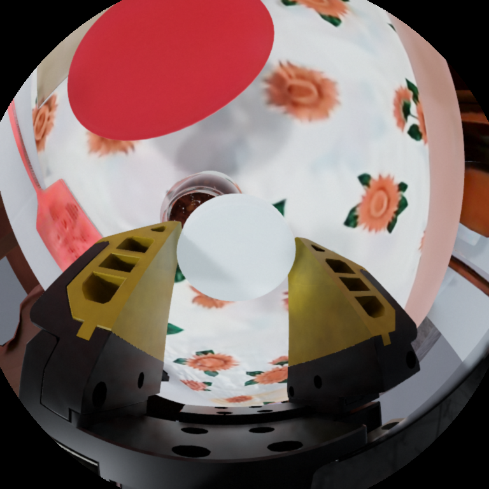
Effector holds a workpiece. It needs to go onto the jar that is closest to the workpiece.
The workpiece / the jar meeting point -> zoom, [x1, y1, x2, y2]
[100, 100, 370, 370]
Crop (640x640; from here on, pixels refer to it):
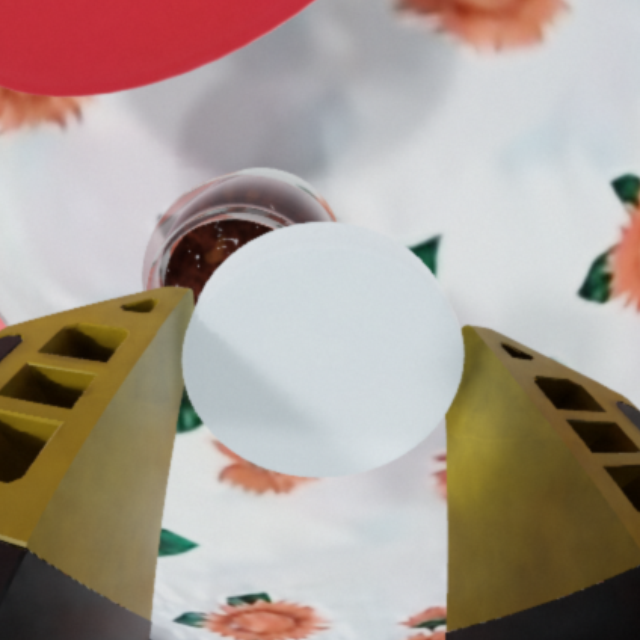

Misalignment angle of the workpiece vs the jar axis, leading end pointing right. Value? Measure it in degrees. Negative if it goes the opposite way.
-2

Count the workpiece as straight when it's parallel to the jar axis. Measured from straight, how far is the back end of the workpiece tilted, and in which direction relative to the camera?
5°, away from the camera

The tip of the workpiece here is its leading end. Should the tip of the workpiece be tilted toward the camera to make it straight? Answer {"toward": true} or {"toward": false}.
{"toward": false}

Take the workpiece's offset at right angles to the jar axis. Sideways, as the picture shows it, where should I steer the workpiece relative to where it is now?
Further left

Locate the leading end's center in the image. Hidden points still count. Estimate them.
[322, 351]

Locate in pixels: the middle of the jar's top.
[234, 307]

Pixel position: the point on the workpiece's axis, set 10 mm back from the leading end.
[324, 378]

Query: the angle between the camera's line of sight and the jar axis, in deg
23

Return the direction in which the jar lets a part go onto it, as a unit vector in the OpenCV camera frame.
[-0.07, -0.43, 0.90]

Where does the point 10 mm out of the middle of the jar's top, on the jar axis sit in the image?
[228, 321]

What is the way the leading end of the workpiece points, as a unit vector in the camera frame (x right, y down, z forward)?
[-0.08, -0.52, 0.85]

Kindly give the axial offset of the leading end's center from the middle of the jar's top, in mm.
25.3

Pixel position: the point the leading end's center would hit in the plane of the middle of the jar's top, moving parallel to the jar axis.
[319, 308]

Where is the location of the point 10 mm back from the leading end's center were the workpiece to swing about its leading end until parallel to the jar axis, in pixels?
[324, 374]
